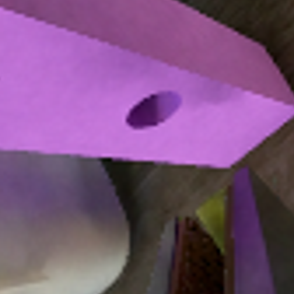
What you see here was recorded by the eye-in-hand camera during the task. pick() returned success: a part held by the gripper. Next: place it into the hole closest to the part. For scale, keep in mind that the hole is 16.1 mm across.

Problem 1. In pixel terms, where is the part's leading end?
(215, 196)
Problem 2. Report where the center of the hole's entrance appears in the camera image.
(154, 110)
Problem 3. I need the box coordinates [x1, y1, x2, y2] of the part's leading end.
[194, 181, 236, 210]
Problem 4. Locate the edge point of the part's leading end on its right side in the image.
(237, 182)
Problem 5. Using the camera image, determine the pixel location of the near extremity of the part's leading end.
(214, 192)
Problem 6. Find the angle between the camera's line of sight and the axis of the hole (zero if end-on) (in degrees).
62
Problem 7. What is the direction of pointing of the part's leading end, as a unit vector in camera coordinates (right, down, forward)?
[-0.55, -0.82, 0.12]
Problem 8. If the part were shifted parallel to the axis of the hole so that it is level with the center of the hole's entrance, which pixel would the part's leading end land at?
(166, 105)
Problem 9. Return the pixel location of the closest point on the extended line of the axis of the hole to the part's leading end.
(203, 202)
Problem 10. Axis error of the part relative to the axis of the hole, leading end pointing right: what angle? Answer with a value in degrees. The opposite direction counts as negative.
-5
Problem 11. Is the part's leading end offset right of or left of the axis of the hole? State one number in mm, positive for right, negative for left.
+3.4
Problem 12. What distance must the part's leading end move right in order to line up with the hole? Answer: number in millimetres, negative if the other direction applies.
-3.4
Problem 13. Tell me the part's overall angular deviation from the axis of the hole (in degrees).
11
